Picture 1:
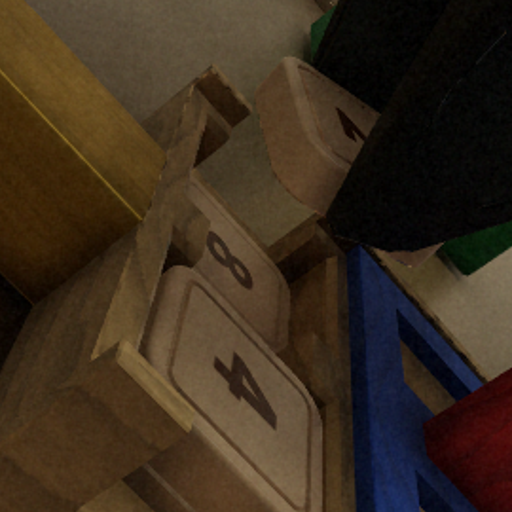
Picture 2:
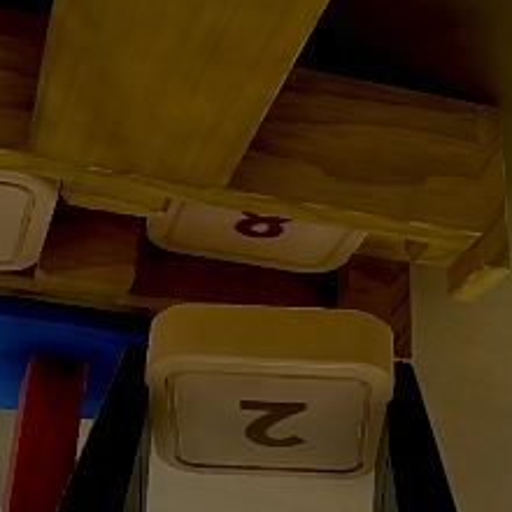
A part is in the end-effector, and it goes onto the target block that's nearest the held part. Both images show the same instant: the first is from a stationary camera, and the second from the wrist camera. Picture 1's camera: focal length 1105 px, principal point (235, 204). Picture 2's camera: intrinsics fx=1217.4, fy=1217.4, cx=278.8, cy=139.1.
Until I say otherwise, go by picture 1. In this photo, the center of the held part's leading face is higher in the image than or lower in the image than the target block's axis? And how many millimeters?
Higher, 0.7 mm
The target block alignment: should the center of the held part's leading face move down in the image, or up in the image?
Down
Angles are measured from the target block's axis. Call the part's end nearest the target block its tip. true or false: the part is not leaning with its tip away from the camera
false
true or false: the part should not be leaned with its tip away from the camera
true
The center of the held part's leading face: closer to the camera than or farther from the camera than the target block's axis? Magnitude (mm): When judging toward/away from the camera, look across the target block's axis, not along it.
Farther, 1.5 mm
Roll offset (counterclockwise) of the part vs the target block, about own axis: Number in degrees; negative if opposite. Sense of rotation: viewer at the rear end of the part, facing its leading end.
16
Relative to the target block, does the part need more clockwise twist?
Yes.
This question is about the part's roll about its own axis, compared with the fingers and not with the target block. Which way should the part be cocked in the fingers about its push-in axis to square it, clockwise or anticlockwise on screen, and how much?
clockwise, 2°
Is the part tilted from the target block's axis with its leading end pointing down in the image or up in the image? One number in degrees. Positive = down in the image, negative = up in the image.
9
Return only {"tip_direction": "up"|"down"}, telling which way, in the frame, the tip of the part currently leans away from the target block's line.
{"tip_direction": "down"}
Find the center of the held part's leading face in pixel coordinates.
(334, 177)
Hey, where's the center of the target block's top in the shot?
(230, 260)
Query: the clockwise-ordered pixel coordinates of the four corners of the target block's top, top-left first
(178, 157), (293, 282), (288, 377), (152, 233)
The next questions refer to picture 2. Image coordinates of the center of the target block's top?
(265, 221)
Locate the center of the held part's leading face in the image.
(271, 369)
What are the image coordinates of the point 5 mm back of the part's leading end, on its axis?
(269, 405)
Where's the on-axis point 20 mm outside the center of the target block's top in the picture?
(258, 369)
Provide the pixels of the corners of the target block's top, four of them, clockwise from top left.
(182, 150), (408, 191), (334, 279), (137, 248)
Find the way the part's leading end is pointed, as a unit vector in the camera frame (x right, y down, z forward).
[0.04, -0.75, 0.66]
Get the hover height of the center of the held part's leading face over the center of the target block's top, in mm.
19.8 mm
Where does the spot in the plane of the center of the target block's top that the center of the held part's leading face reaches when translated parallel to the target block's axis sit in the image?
(278, 222)
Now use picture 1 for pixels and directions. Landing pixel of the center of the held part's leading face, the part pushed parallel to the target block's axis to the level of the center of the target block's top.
(230, 254)
